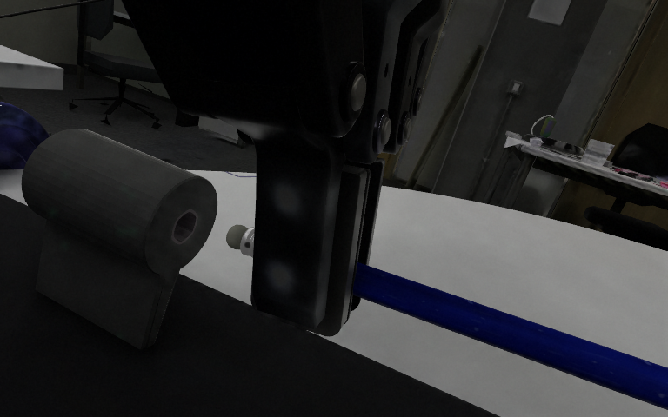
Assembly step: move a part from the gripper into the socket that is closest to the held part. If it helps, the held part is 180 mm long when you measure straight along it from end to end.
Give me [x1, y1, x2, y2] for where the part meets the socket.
[160, 170, 260, 270]
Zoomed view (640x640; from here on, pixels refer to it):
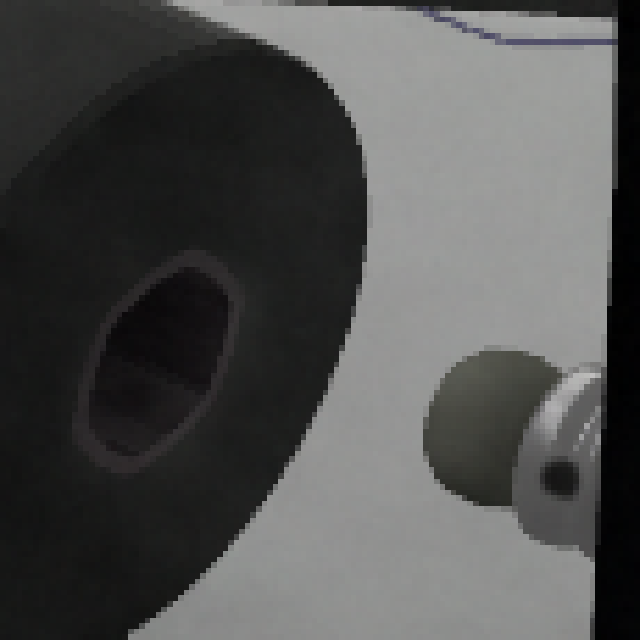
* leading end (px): (440, 406)
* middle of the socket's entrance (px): (161, 362)
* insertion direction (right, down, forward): [-0.90, -0.36, 0.24]
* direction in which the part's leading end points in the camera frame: [-0.92, -0.28, 0.28]
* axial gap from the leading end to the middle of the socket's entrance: 13 mm
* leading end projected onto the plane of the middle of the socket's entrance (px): (176, 287)
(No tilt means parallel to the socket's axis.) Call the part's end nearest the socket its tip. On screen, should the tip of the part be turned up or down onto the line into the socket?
up
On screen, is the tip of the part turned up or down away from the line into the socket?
down
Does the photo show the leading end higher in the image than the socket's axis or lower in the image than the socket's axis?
higher
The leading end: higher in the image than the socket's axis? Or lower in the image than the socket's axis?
higher
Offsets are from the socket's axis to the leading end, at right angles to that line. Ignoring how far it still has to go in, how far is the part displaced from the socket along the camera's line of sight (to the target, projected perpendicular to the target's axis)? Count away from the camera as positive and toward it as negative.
-2 mm
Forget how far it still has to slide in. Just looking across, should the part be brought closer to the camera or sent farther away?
farther away
